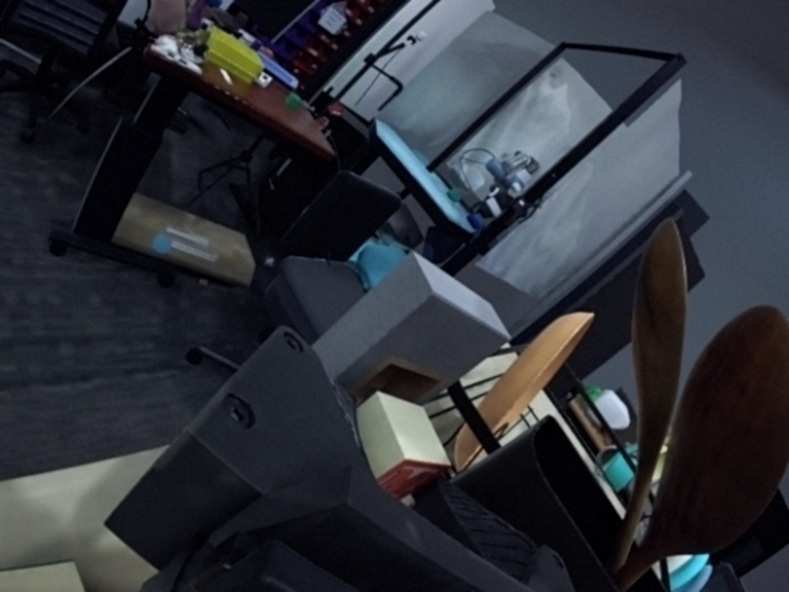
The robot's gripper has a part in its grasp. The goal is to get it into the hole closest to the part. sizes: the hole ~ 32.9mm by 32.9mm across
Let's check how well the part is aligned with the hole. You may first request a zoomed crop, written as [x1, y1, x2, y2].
[250, 300, 520, 570]
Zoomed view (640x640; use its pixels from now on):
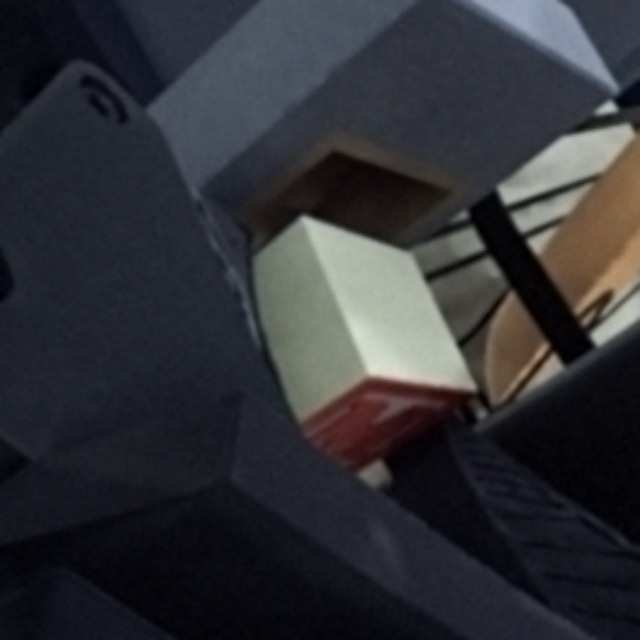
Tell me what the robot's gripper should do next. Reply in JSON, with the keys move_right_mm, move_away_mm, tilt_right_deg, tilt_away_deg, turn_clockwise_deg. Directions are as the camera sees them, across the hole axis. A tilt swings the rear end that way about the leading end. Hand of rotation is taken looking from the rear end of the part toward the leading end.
{"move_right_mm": 8.7, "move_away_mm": 0.3, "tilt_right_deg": -4, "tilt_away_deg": 3, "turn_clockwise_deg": -4}
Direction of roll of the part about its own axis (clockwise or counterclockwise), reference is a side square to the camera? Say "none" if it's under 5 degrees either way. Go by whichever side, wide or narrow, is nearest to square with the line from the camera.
Counterclockwise
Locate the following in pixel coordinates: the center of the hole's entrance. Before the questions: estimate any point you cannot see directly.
x=331, y=223
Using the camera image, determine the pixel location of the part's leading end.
x=297, y=280
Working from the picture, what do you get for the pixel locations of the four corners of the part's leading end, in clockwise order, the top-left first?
x=180, y=310, x=300, y=211, x=408, y=249, x=295, y=336
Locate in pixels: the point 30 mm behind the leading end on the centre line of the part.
x=361, y=433
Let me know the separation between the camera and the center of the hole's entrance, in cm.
17.0 cm
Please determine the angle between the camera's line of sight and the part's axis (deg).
61 degrees
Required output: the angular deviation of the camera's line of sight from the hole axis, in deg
61 degrees
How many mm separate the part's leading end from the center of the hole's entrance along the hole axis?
8.7 mm
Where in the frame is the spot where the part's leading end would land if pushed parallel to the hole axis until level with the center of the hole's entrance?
x=284, y=238
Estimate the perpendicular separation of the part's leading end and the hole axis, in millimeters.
8.7 mm
